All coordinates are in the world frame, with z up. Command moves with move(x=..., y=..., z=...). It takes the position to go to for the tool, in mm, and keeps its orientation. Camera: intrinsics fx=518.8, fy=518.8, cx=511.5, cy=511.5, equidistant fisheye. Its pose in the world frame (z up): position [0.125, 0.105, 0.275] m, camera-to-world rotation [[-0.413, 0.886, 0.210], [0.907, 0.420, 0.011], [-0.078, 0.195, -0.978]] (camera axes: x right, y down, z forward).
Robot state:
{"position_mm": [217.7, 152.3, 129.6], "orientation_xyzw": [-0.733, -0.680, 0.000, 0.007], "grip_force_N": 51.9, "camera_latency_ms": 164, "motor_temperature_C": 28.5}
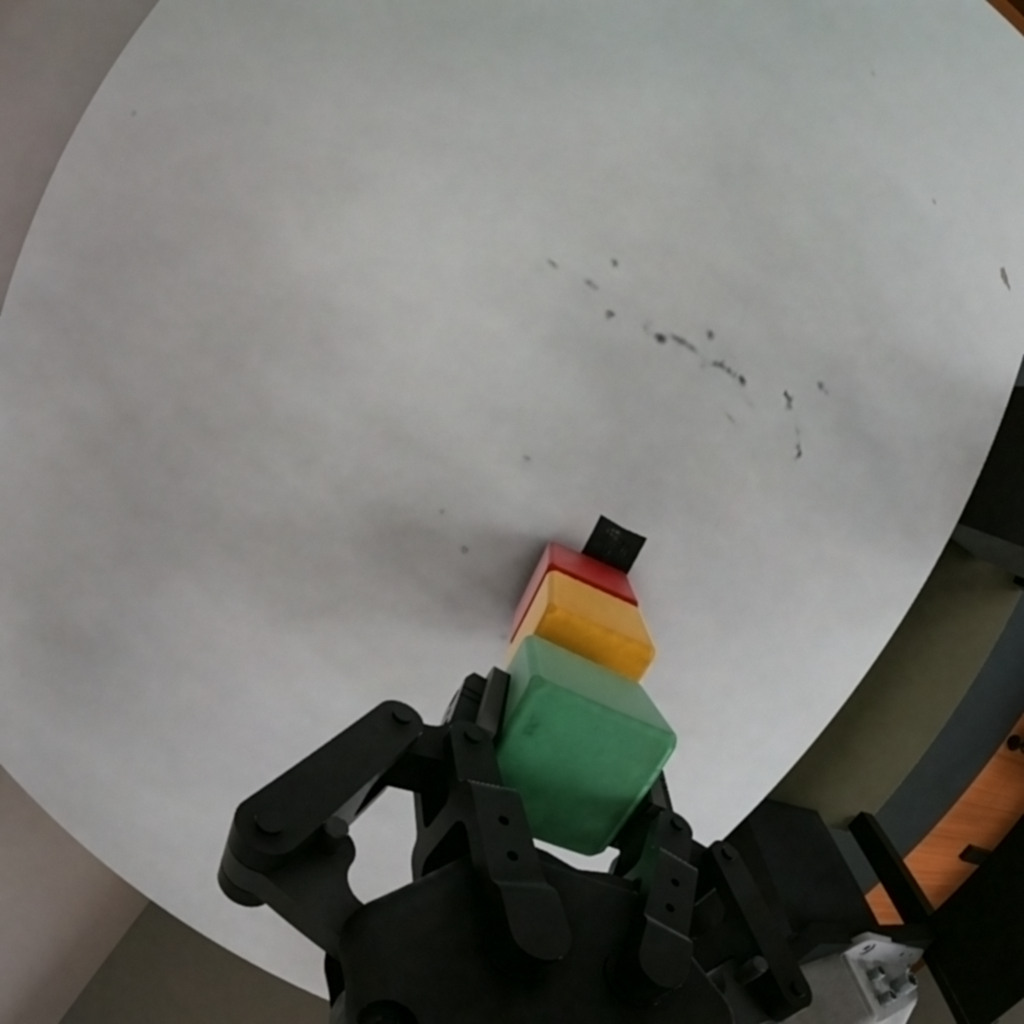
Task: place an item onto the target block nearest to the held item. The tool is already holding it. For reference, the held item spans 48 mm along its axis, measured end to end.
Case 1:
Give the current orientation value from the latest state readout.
[-0.733, -0.680, 0.000, 0.007]
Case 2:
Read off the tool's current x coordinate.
217.7 mm
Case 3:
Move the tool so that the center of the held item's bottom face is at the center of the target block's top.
move(x=210.4, y=158.5, z=111.3)
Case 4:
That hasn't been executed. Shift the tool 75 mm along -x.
move(x=142.7, y=152.3, z=129.6)
